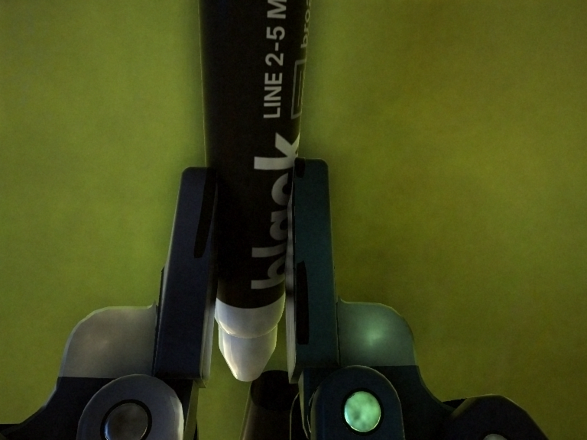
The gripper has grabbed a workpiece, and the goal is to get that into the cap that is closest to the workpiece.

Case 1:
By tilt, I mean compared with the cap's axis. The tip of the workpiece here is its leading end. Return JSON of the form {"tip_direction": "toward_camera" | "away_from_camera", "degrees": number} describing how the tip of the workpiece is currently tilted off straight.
{"tip_direction": "away_from_camera", "degrees": 8}

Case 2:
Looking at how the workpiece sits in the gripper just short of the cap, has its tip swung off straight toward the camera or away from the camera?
Its tip has swung 8° away from the camera.

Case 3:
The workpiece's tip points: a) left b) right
b

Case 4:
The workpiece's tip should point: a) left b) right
a

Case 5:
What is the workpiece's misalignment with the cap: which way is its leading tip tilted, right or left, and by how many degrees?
Right, 2 degrees

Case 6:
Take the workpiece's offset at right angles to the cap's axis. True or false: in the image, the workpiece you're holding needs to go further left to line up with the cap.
False

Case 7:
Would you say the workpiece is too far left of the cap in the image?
Yes

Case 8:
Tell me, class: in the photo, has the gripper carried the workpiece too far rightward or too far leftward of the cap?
It has carried it too far leftward.

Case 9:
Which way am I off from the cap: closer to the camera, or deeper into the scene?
Deeper into the scene.
